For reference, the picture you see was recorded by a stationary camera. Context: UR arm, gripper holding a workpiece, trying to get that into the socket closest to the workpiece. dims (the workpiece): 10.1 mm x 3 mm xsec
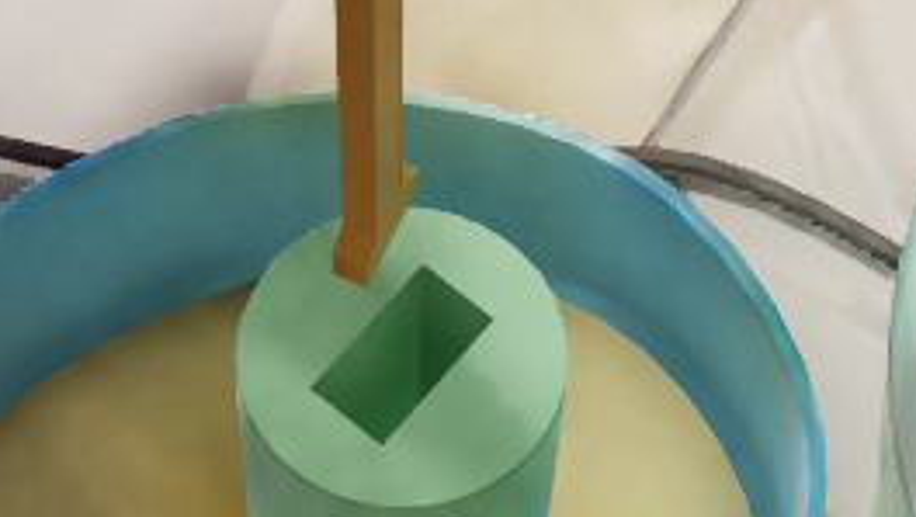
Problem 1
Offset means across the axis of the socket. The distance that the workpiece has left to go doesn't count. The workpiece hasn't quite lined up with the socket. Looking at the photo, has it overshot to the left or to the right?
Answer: It has overshot to the left.
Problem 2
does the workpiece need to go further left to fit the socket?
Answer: no
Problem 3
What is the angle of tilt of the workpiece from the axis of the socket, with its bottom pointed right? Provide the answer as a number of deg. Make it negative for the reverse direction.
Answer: 0
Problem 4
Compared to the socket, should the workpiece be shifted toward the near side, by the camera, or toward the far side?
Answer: Toward the near side, 6 mm.
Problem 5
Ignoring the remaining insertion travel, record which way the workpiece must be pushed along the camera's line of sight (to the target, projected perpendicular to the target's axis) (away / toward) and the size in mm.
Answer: Toward, 6 mm
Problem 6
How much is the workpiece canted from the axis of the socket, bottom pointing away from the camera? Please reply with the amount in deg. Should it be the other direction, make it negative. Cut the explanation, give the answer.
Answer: 0
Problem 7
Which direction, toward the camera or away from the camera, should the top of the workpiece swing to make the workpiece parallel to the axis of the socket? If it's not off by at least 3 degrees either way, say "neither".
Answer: neither
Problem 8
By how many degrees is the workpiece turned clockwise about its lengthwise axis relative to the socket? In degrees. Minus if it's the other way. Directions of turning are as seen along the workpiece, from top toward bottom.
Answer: -15
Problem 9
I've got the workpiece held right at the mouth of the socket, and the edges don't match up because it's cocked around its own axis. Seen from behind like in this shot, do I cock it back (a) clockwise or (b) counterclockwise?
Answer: a
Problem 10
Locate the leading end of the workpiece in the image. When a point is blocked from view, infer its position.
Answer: x=375, y=230
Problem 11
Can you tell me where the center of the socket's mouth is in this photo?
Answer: x=402, y=353
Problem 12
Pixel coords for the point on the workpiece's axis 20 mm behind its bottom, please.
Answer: x=374, y=108
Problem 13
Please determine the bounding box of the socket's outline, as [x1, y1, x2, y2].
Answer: [308, 263, 496, 446]
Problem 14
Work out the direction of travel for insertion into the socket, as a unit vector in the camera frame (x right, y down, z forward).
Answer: [-0.04, 0.43, 0.90]
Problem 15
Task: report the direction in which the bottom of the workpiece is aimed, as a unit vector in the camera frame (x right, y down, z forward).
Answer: [-0.03, 0.44, 0.90]
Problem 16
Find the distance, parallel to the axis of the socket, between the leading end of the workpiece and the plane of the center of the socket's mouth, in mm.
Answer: 11 mm
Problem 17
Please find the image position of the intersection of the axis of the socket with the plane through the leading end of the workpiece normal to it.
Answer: x=403, y=293
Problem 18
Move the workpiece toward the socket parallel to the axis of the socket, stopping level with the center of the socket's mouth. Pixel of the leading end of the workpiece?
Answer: x=374, y=292
